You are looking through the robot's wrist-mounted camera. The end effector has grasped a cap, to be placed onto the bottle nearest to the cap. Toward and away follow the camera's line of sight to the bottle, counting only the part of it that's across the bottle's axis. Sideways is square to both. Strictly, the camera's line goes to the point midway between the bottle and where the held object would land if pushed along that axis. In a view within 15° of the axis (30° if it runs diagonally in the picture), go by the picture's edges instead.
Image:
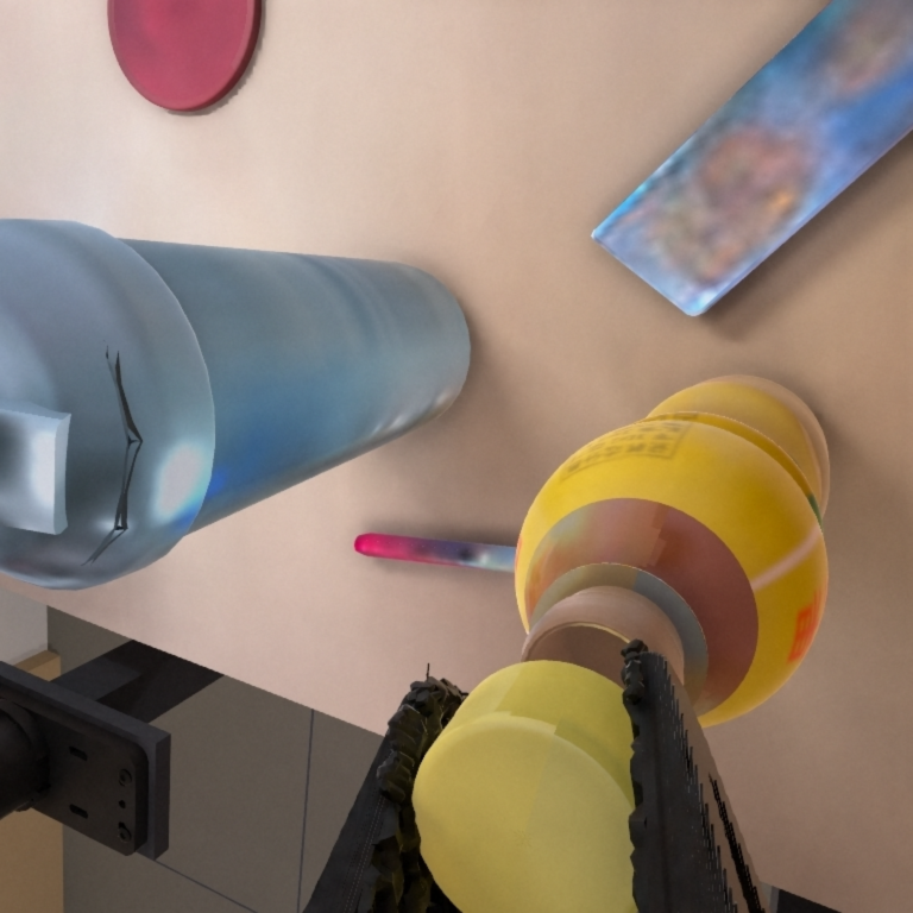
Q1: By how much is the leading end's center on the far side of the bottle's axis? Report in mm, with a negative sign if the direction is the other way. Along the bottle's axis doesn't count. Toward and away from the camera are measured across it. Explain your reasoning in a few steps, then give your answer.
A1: Leading end at [558, 767], bottle at [589, 689]
Gap along the axis ≈ 25.7 mm
Pushed straight on, it lands at [607, 685]
Its miss has a component of 13.3 px towards the camera
Scale that way ≈ 5.32 px/mm
Offset = 13.3 / 5.32 = 2.5 mm
Answer: -2.5
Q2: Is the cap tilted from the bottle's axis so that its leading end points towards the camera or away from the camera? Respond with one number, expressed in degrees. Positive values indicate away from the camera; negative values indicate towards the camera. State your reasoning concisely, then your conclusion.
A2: If it were straight, the cap would be seen about 36° from end-on
It's seen about 32° from end-on
Its tail end leans 36 - 32 = 4° towards the camera, so its leading end points away from the camera
Answer: 4
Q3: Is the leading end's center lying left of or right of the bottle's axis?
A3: right
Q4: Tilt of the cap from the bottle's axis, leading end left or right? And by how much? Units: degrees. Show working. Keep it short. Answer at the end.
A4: Leading end at [558, 767]
10 mm back along its center line: [538, 807]
If it were straight, that would be at [533, 809]
The difference has a component of 3.2 px right
At about 8.44 px/mm, that's 3.2 / 8.44 = 0.4 mm
Its tail end leans asin(0.4 / 10) = 2° that way, so its leading end points left
Answer: left, 2°
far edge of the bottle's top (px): [556, 744]
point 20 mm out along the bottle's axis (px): [551, 750]
